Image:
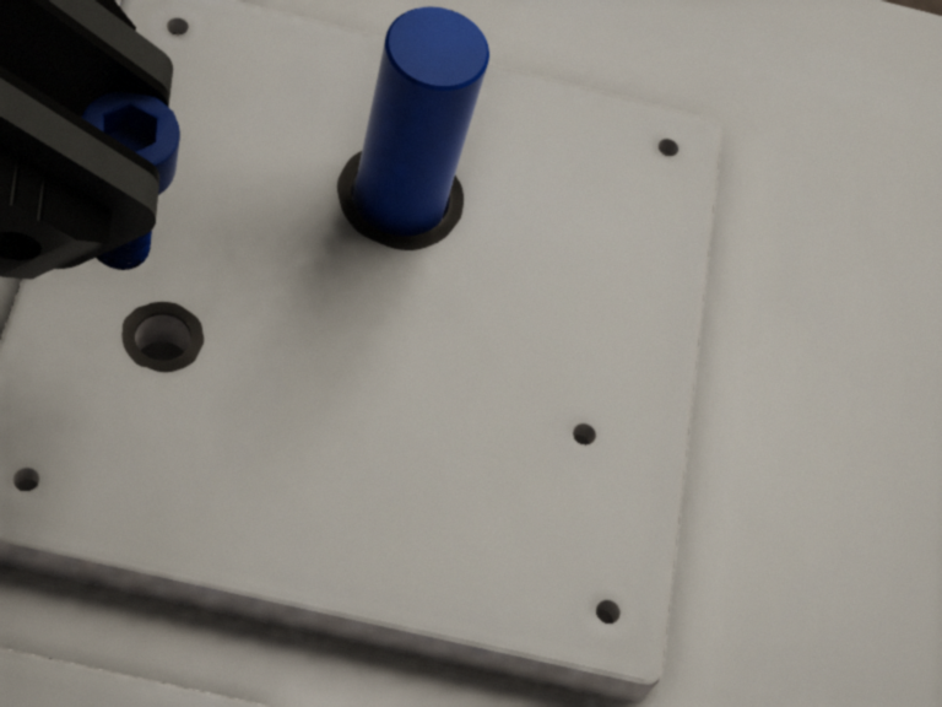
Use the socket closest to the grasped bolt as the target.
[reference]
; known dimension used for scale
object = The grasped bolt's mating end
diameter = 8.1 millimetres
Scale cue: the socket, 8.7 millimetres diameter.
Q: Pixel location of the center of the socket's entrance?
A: [162, 336]
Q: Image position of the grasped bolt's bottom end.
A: [121, 247]
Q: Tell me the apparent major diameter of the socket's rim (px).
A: 56
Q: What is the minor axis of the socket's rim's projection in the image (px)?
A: 48
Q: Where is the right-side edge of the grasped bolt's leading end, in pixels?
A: [150, 249]
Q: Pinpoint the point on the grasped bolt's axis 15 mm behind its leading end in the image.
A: [125, 188]
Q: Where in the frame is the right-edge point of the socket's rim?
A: [191, 336]
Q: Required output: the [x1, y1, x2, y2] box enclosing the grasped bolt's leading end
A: [91, 224, 149, 271]
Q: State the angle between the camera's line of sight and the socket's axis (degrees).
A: 28.8
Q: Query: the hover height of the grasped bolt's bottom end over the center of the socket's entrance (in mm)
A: 29.5
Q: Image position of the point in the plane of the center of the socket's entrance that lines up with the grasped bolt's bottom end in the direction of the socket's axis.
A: [122, 346]
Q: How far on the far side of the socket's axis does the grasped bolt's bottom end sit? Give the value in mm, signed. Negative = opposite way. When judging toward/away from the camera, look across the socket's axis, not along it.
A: -1.9
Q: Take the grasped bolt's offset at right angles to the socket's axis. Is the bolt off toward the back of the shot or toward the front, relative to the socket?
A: Toward the front
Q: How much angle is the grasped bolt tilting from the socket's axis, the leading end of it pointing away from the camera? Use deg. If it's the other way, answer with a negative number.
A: -0.7
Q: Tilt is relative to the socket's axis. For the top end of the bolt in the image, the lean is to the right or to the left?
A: right
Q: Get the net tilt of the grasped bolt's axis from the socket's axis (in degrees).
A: 2.7
